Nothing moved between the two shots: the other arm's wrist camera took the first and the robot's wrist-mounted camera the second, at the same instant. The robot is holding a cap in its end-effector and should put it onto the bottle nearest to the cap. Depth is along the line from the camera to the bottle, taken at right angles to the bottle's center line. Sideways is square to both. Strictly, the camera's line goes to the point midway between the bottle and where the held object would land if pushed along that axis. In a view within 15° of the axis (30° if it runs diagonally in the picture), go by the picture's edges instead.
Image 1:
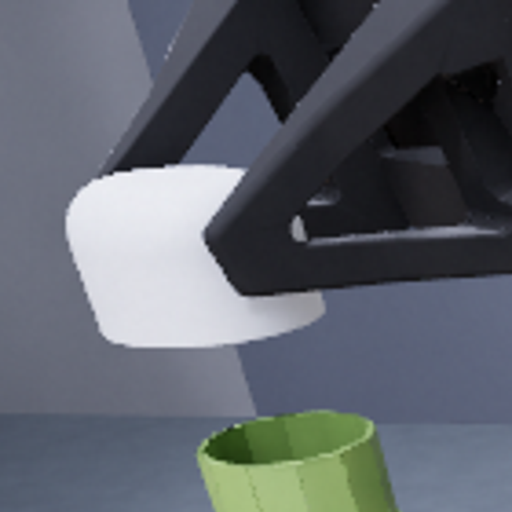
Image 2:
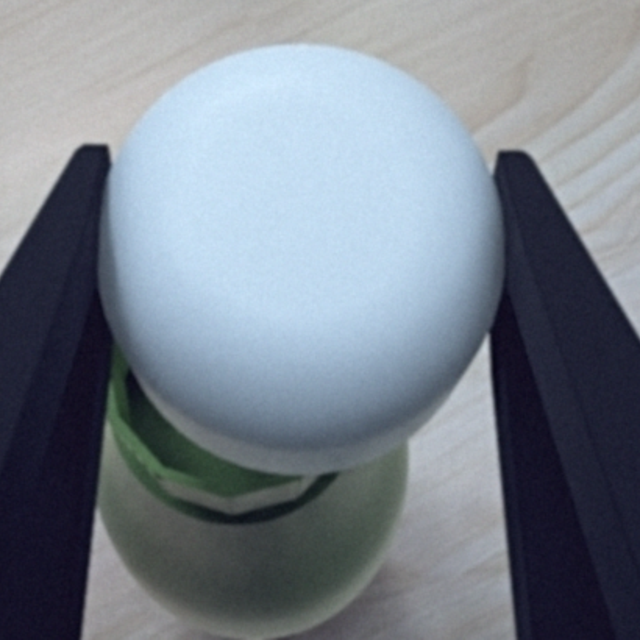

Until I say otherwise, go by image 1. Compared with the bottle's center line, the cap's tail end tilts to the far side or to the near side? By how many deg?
0 degrees

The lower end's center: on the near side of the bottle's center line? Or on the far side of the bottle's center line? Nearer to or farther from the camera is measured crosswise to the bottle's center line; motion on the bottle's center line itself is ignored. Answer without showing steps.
far side

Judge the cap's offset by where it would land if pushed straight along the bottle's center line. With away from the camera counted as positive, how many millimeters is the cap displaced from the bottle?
5.8 mm

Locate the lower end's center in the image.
[217, 320]

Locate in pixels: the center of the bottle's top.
[288, 438]

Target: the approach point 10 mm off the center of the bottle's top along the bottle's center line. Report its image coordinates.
[275, 396]

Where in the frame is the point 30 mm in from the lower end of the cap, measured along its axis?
[172, 177]

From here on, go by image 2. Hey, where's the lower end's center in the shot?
[298, 284]

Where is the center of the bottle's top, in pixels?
[233, 352]

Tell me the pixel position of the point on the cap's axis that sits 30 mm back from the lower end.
[304, 208]

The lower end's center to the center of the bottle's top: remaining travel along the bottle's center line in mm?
27.1 mm

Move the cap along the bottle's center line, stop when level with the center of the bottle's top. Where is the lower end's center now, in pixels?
[294, 332]

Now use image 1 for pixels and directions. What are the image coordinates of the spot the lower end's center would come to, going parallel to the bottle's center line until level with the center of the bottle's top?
[254, 435]
